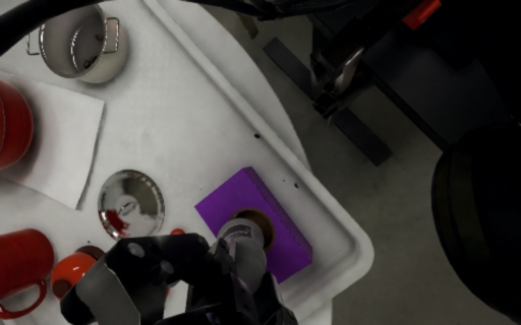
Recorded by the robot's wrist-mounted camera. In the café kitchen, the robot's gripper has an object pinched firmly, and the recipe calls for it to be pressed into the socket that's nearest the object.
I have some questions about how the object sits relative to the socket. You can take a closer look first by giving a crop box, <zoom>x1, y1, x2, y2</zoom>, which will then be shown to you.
<zoom>160, 160, 300, 300</zoom>
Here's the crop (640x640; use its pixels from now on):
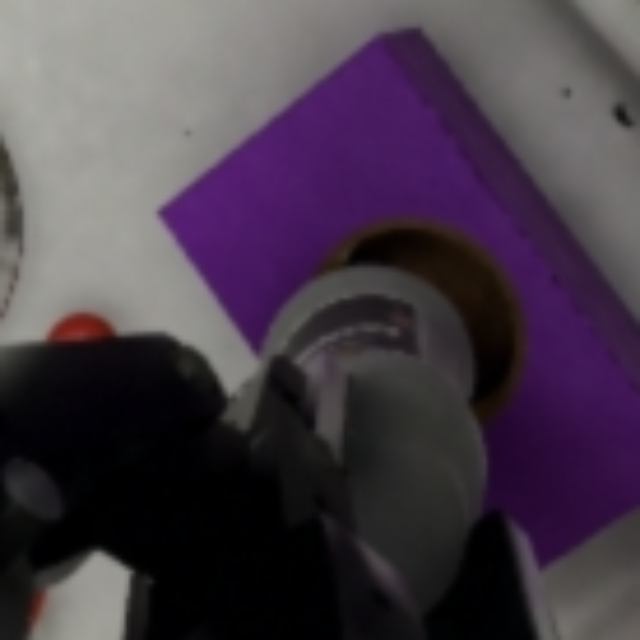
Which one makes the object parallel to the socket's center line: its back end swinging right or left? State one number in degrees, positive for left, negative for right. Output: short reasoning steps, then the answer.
Leading end at (367, 369)
50 mm back along its center line: (369, 481)
If it were straight, that would be at (275, 476)
The difference has a component of 89.4 px right
At about 5.87 px/mm, that's 89.4 / 5.87 = 15.2 mm
Its back end leans asin(15.2 / 50) = 18° that way, so its leading end points left
So: 18
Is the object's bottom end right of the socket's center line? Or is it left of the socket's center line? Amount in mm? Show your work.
Leading end at (367, 369), socket at (412, 332)
Gap along the axis ≈ 11.7 mm
Pushed straight in, it lands at (383, 350)
Its miss has a component of 29.2 px left
Scale that way ≈ 4.46 px/mm
Offset = 29.2 / 4.46 = 6.5 mm
So: Left, 6.5 mm
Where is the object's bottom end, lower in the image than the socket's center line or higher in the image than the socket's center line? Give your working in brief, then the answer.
Leading end at (367, 369), socket at (412, 332)
Gap along the axis ≈ 11.7 mm
Pushed straight in, it lands at (383, 350)
Its miss has a component of 20.4 px down in the image
Scale that way ≈ 4.6 px/mm
Offset = 20.4 / 4.6 = 4.4 mm
So: Lower
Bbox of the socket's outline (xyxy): [314, 228, 514, 436]
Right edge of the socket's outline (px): (515, 340)
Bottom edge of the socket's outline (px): (412, 436)
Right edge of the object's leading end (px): (473, 366)
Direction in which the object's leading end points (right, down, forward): [-0.09, -0.04, 1.00]
